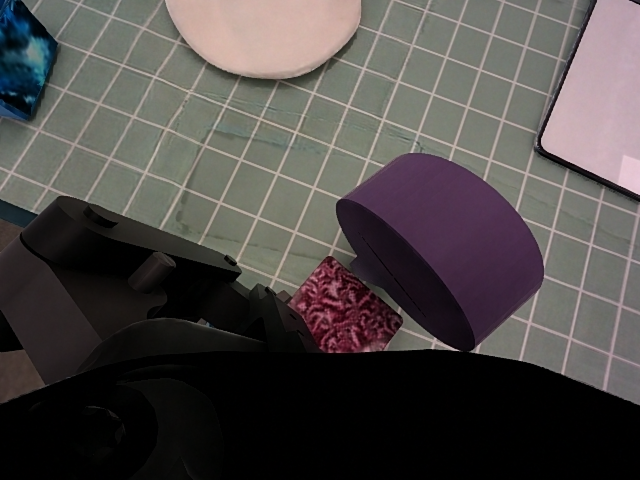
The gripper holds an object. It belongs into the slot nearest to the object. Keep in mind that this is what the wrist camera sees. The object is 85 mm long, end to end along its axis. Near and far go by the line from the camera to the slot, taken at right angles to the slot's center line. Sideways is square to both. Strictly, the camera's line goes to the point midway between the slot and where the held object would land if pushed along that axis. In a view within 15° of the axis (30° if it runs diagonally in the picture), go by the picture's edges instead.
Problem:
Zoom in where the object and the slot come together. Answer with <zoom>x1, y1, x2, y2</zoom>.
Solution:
<zoom>280, 180, 460, 360</zoom>
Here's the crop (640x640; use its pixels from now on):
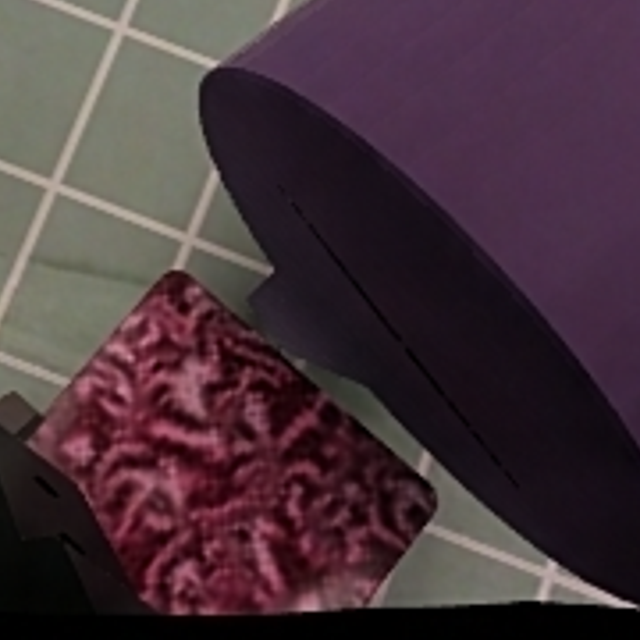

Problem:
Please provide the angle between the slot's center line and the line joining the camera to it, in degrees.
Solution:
76.2 degrees

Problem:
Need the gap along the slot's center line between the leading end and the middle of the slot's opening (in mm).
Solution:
12 mm

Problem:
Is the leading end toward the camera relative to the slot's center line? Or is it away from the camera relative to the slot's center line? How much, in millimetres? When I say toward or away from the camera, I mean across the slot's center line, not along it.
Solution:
away, 14 mm

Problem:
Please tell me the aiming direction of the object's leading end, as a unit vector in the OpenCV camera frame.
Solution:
[0.65, -0.75, 0.12]

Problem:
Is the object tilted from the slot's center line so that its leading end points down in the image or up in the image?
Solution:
up

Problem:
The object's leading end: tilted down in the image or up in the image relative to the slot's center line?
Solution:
up

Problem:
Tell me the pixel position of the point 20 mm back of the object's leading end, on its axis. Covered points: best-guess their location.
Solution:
(226, 476)

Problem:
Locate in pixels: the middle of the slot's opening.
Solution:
(393, 332)

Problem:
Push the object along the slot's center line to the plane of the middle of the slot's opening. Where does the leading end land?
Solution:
(364, 331)

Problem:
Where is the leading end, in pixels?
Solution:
(308, 377)

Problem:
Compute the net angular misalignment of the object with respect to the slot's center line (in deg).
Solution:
11.5 degrees
